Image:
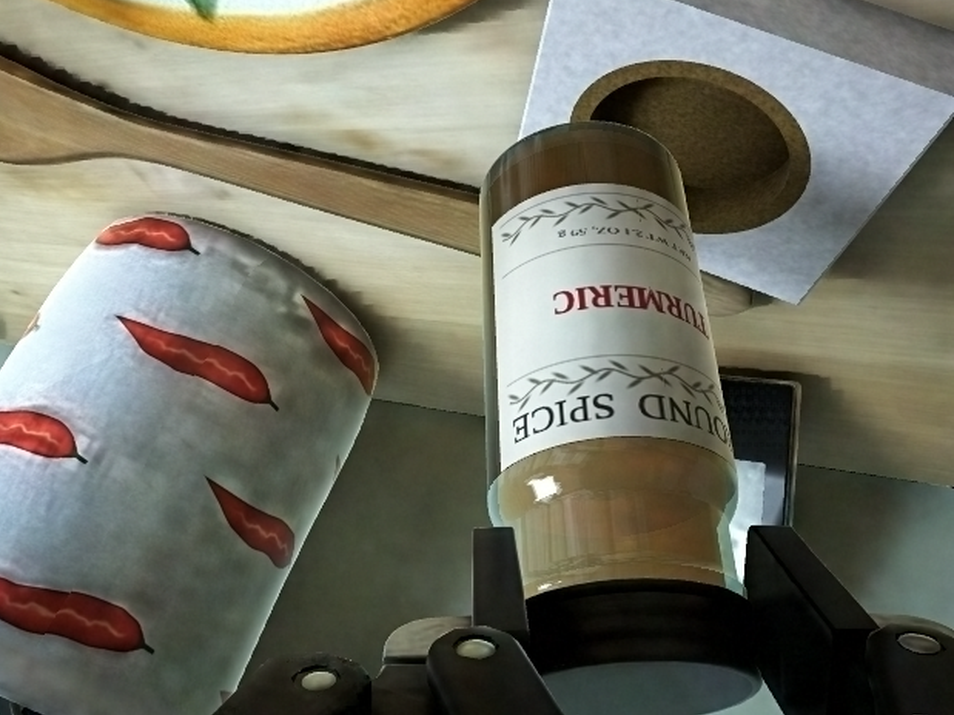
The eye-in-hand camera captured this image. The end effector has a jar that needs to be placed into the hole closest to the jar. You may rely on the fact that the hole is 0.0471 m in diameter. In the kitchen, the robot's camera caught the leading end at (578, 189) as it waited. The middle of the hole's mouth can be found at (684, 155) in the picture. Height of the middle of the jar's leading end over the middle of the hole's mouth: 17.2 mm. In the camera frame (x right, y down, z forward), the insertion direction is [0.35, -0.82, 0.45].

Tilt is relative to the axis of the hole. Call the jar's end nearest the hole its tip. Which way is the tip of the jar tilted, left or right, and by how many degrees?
Left, 21 degrees
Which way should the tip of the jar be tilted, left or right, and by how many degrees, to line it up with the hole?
Right, 21 degrees
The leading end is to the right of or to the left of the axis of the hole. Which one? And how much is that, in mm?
left, 20.0 mm
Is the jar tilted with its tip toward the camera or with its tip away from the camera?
It's tilted 7° with its tip away from the camera.
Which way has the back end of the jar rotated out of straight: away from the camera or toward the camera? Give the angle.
Toward the camera, 7°
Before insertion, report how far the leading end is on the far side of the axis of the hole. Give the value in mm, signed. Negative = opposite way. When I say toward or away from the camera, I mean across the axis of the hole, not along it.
2.9
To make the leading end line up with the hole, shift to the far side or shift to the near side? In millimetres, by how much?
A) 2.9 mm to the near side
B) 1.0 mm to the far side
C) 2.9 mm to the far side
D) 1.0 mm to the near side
A
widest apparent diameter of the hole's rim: 207 px
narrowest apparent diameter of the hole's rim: 140 px
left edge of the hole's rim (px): (588, 122)
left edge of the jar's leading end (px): (482, 182)
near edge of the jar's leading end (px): (597, 116)
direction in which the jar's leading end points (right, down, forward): [-0.01, -0.83, 0.55]
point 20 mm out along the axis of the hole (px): (662, 220)
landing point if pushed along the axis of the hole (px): (600, 135)
